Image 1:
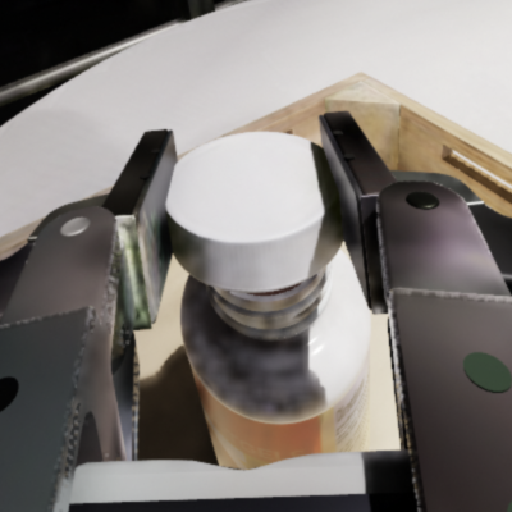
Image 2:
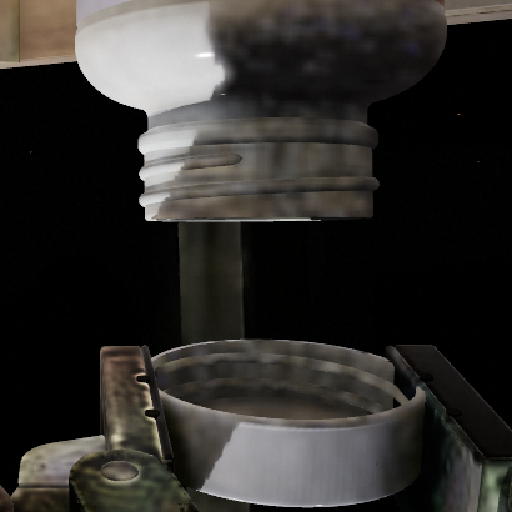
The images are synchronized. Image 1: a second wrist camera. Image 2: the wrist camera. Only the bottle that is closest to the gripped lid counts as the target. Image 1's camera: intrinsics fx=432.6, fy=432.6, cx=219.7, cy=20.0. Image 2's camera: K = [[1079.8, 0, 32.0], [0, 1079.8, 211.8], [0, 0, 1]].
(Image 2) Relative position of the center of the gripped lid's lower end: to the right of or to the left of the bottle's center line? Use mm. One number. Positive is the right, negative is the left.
3.0
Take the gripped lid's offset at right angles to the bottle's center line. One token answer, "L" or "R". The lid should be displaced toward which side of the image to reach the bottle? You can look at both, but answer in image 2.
L
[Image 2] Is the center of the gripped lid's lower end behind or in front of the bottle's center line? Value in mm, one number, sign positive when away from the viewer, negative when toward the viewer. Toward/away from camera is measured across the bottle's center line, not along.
-12.4
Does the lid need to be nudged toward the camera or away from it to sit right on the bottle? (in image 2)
Away from it
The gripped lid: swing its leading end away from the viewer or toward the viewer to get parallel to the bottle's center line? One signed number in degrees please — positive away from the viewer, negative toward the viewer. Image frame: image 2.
10
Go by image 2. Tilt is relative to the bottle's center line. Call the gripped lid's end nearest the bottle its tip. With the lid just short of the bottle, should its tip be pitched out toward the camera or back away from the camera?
Back away from the camera
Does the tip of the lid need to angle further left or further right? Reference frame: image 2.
Further left
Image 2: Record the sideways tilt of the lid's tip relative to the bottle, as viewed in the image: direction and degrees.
Right, 2°
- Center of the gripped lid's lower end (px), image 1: [255, 219]
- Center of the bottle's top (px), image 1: [263, 239]
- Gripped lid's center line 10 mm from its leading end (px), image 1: [250, 181]
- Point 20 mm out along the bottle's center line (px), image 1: [256, 185]
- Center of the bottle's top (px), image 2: [256, 219]
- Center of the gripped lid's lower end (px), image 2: [279, 375]
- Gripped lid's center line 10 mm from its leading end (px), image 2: [277, 442]
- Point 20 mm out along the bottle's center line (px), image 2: [258, 348]
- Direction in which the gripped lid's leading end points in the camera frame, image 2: [-0.01, -0.99, -0.15]
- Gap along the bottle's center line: 22.7 mm
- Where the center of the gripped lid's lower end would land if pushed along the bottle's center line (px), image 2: [277, 217]
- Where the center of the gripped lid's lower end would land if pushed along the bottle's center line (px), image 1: [265, 284]
